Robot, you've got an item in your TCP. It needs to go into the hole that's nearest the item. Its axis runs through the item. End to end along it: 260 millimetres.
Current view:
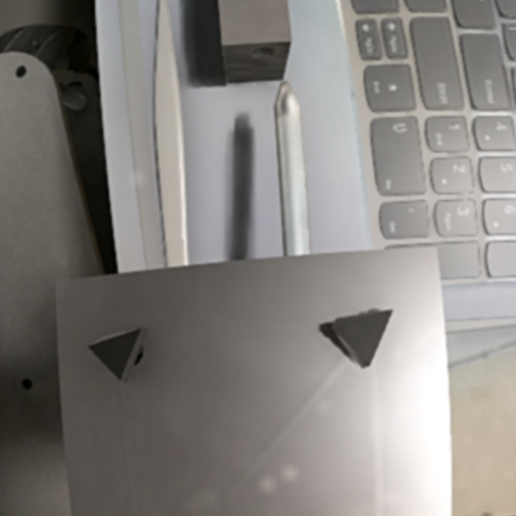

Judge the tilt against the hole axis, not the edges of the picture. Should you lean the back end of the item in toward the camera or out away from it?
away

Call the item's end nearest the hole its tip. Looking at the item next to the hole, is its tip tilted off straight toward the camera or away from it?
Its tip is tilted off away from the camera.

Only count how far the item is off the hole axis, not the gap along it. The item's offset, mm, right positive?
6 mm

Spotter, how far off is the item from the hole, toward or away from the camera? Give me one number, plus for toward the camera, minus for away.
+5 mm

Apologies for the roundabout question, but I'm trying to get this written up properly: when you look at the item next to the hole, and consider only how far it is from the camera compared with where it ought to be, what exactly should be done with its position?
Move it farther from the camera

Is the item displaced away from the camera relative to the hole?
No
